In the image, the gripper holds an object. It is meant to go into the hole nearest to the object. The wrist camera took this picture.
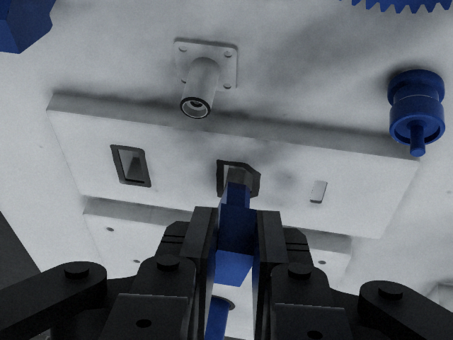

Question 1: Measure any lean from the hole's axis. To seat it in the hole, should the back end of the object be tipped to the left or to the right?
left
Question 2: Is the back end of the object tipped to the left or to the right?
right
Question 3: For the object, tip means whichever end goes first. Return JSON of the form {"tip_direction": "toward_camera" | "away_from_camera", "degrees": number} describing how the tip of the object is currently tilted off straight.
{"tip_direction": "away_from_camera", "degrees": 4}
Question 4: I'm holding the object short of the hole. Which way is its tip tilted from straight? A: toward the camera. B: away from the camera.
B
